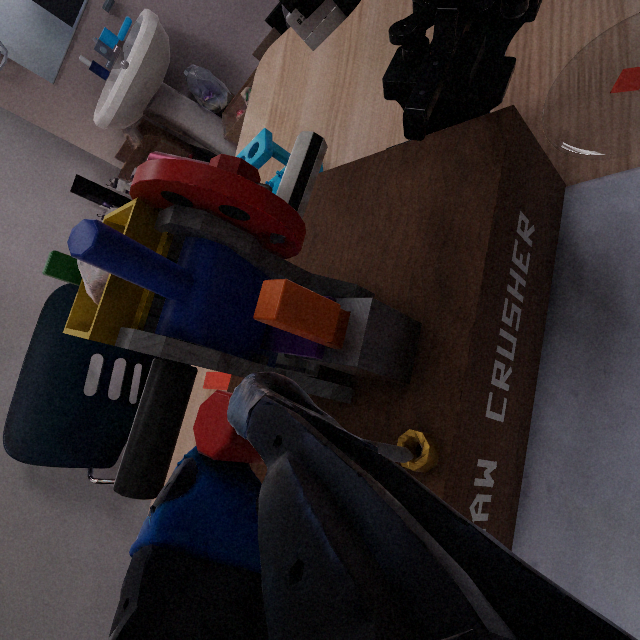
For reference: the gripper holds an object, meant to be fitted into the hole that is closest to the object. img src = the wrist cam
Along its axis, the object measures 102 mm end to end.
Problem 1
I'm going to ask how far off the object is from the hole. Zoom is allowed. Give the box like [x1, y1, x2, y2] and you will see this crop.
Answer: [340, 400, 440, 500]
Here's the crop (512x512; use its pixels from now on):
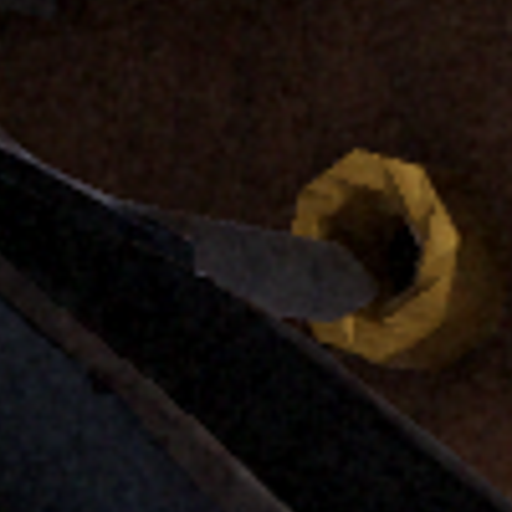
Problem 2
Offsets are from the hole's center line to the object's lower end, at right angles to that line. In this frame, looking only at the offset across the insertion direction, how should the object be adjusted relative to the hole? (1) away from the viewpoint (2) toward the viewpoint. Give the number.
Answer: 1
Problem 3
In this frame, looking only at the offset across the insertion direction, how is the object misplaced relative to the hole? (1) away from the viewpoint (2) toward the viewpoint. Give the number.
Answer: 2
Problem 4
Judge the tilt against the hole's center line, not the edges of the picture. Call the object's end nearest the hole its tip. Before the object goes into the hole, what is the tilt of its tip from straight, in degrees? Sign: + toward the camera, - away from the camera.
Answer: -7°
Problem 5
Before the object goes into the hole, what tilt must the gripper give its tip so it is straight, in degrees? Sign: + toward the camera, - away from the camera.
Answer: +7°
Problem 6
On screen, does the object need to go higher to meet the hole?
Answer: Yes
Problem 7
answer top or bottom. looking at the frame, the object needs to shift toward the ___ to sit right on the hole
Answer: top
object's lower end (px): (366, 288)
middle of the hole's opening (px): (368, 253)
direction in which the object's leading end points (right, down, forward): [0.61, 0.31, 0.73]
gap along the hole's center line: 3 mm
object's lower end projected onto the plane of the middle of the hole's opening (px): (384, 290)
